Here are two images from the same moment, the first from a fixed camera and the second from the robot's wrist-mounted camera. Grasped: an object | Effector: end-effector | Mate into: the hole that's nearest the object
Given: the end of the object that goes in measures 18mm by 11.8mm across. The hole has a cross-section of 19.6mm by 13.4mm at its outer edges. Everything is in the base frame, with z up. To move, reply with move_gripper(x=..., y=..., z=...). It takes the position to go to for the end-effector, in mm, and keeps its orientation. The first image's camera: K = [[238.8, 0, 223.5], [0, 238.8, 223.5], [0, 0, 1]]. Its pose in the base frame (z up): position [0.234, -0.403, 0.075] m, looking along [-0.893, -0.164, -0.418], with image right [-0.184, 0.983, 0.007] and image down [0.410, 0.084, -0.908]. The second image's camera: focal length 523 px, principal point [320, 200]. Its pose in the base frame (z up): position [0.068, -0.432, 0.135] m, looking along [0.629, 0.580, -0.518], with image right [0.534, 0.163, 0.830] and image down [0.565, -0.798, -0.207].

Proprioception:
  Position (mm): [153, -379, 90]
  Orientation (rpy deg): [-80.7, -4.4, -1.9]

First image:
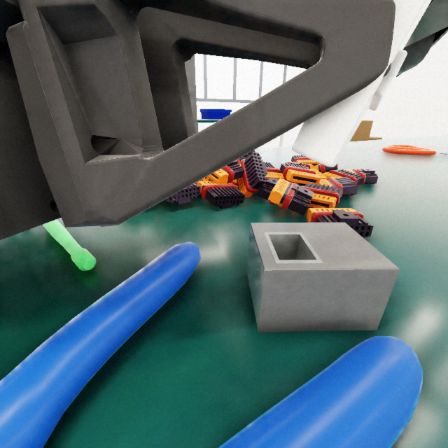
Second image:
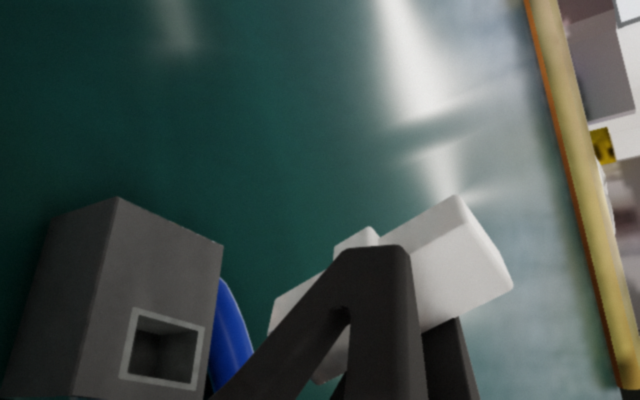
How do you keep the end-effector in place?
move_gripper(x=153, y=-379, z=90)
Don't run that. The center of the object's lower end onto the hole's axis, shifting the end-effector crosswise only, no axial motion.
move_gripper(x=146, y=-381, z=90)
